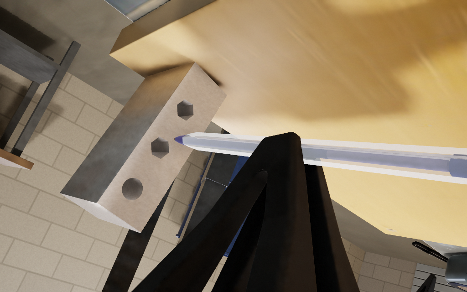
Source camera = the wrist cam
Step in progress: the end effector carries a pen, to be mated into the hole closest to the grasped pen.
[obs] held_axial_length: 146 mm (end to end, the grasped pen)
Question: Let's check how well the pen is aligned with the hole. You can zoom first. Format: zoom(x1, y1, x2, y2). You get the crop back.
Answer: zoom(120, 100, 220, 200)
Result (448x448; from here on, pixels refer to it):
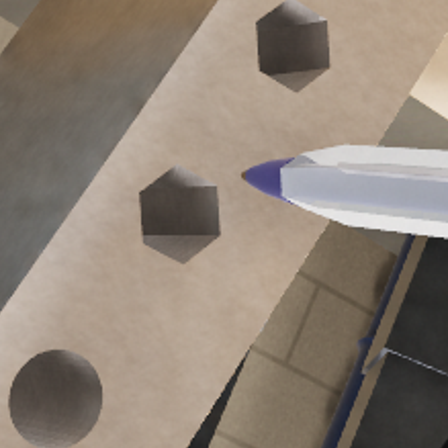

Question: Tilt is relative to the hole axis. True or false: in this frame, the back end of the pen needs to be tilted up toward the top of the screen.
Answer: True

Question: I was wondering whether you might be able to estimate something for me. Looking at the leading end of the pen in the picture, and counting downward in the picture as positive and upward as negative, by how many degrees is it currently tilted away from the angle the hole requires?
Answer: -4°

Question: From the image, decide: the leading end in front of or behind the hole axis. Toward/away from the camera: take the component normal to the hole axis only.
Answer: Behind

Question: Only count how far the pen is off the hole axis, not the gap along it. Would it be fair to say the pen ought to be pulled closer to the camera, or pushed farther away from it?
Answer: pulled

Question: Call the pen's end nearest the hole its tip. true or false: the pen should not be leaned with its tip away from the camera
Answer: true

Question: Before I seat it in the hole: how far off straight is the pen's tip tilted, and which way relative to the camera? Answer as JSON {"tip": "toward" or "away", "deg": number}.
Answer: {"tip": "away", "deg": 3}

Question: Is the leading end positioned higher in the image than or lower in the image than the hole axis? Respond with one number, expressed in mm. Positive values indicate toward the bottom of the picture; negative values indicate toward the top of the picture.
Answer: -4.2

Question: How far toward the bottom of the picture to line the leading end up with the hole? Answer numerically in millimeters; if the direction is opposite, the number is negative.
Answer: +4.2
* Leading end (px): [244, 175]
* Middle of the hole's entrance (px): [180, 214]
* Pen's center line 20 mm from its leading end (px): [336, 184]
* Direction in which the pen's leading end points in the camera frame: [-0.59, -0.06, 0.81]
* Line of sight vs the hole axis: 28°
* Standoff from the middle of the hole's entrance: 10.6 mm
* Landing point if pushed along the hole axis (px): [197, 177]
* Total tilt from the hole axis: 5°
